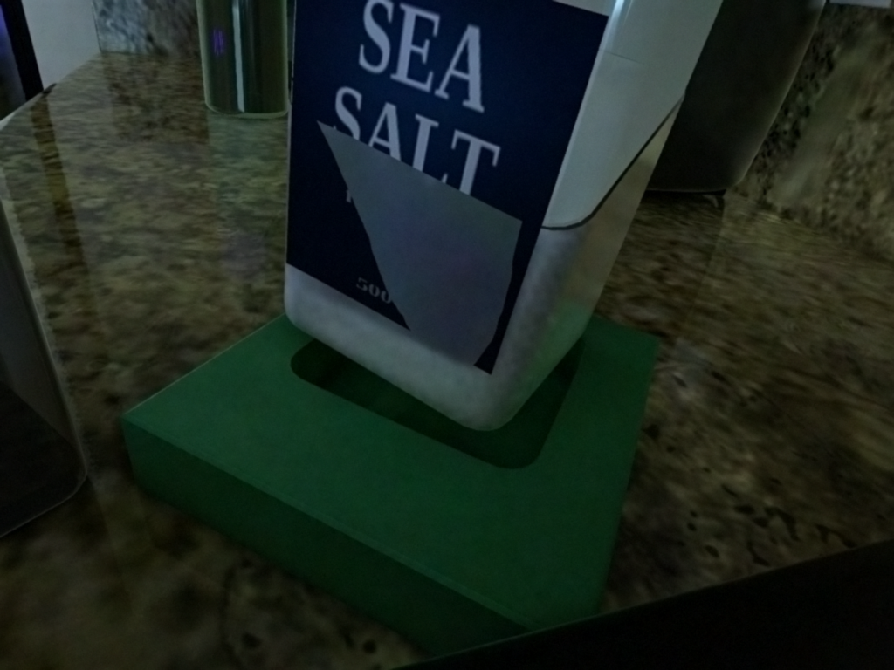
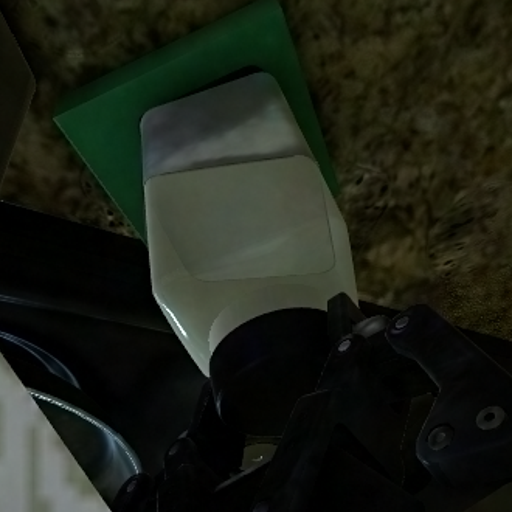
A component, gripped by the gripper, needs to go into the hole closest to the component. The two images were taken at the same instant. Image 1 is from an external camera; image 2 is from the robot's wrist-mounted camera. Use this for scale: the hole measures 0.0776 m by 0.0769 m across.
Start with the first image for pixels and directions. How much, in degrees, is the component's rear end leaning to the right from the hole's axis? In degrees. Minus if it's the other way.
4

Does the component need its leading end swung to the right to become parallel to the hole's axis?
Yes

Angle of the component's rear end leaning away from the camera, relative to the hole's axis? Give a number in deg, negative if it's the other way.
0

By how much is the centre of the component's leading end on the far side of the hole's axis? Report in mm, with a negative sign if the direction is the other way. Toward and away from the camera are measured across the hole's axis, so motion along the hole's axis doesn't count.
3

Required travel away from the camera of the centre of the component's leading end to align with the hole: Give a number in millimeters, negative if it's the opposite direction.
-3

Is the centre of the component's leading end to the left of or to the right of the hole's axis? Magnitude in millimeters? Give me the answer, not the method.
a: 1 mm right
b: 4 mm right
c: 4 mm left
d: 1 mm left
c

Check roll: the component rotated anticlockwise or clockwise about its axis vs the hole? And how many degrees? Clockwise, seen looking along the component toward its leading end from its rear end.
7° clockwise

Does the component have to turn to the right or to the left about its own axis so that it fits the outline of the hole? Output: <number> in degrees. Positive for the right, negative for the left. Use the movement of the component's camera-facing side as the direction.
7

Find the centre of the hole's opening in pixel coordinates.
(450, 351)

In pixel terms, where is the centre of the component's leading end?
(443, 326)

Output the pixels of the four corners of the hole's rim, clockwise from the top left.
(272, 369), (403, 272), (591, 337), (527, 480)

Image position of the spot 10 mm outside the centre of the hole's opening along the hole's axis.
(455, 325)

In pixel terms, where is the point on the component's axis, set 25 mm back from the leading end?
(459, 256)

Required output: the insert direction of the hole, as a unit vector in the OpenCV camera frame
[-0.14, 0.83, 0.54]

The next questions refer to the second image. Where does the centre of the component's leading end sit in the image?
(223, 149)

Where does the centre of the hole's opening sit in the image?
(222, 150)

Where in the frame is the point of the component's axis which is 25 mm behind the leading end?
(230, 174)

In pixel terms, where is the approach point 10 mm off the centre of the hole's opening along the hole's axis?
(224, 159)

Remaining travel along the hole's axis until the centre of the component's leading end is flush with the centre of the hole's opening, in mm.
7 mm

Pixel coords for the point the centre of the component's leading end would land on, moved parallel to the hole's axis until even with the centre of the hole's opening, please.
(221, 143)

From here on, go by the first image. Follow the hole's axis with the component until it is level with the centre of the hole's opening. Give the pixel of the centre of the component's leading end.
(440, 345)

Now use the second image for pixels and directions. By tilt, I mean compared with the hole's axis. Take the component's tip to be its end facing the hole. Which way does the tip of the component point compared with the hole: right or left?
Left
